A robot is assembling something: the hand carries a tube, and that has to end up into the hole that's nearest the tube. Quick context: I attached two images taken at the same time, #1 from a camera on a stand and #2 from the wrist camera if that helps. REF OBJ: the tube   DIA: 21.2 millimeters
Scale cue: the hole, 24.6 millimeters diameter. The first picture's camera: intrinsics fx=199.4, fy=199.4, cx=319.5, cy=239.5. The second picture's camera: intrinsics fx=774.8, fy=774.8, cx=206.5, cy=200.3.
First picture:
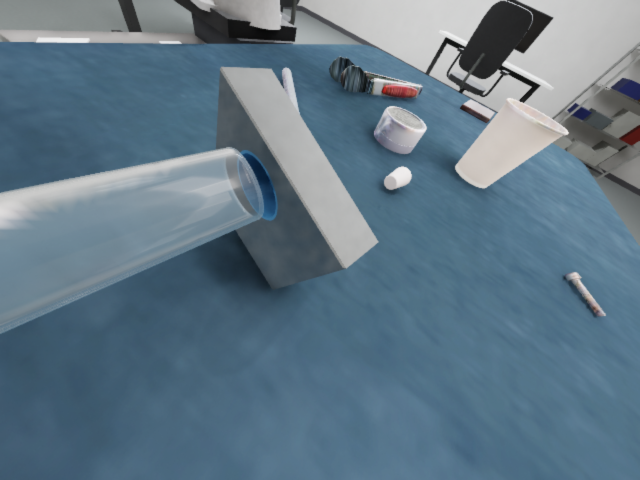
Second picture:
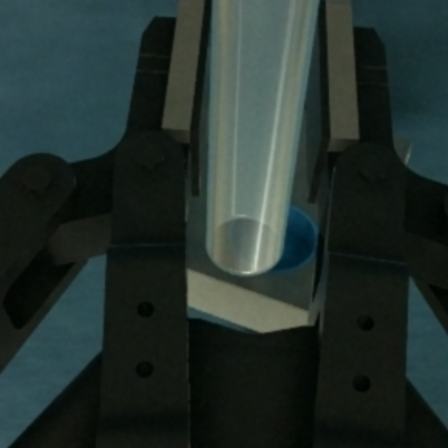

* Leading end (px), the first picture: [243, 185]
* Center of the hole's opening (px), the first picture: [256, 188]
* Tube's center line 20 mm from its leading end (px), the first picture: [166, 210]
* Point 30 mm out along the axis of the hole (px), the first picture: [167, 218]
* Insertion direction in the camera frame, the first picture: [0.71, -0.44, 0.55]
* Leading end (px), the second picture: [244, 245]
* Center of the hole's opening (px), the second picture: [273, 235]
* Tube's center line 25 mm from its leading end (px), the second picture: [249, 183]
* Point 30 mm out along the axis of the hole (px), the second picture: [282, 164]
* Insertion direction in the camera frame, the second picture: [-0.02, 0.66, 0.75]
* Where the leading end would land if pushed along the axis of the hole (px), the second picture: [242, 267]
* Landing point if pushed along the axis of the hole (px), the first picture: [272, 176]
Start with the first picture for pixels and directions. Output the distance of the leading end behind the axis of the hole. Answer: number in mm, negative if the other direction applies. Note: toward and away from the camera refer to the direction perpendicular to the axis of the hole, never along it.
-14.7
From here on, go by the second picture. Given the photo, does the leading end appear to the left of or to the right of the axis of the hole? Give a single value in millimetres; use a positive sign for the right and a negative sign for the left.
-7.8
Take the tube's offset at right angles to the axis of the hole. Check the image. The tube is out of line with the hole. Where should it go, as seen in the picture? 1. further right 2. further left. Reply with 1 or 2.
1
